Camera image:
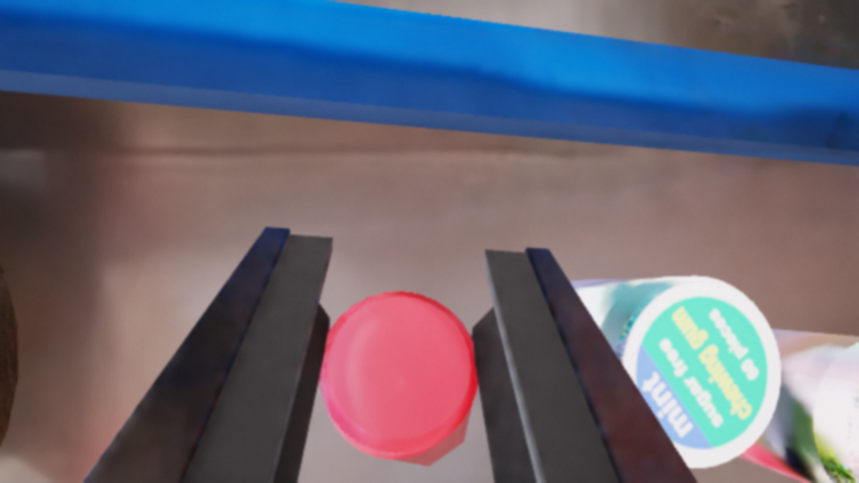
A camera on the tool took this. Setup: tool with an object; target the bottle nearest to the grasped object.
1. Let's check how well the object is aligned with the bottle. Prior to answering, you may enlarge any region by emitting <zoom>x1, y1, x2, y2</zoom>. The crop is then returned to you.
<zoom>230, 153, 560, 483</zoom>
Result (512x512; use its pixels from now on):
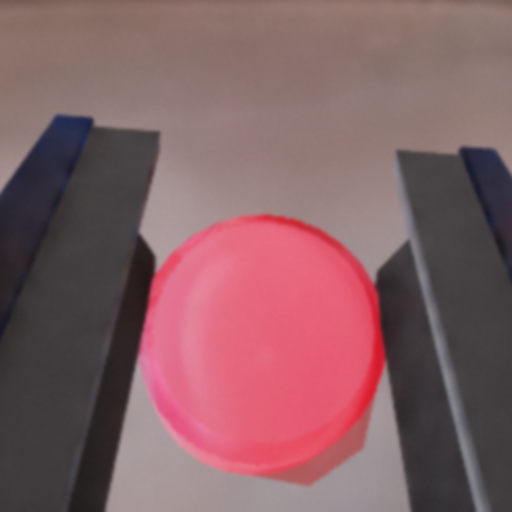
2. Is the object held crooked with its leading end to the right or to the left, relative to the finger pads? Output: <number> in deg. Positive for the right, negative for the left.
0
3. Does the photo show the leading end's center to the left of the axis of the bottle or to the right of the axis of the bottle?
Left
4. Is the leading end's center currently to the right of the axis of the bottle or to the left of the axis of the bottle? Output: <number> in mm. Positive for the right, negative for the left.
-7
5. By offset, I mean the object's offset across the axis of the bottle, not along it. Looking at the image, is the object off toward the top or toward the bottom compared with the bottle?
It's off toward the top of the image.
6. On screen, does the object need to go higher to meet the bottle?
No
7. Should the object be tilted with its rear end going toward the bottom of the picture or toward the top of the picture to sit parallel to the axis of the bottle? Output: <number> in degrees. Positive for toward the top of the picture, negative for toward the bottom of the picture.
-19
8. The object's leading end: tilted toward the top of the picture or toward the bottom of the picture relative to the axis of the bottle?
Down
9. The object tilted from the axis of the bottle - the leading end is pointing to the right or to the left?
Right
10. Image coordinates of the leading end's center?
x=256, y=359
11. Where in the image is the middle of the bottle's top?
x=296, y=400
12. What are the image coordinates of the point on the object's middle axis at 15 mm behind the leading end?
x=262, y=335
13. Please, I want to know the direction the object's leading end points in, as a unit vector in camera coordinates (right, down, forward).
[-0.10, 0.40, 0.91]
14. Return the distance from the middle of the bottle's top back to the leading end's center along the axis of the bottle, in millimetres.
6 mm
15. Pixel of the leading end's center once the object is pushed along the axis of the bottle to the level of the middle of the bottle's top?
x=249, y=352
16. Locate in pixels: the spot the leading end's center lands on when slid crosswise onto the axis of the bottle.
x=306, y=409
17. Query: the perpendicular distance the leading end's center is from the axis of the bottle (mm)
10 mm
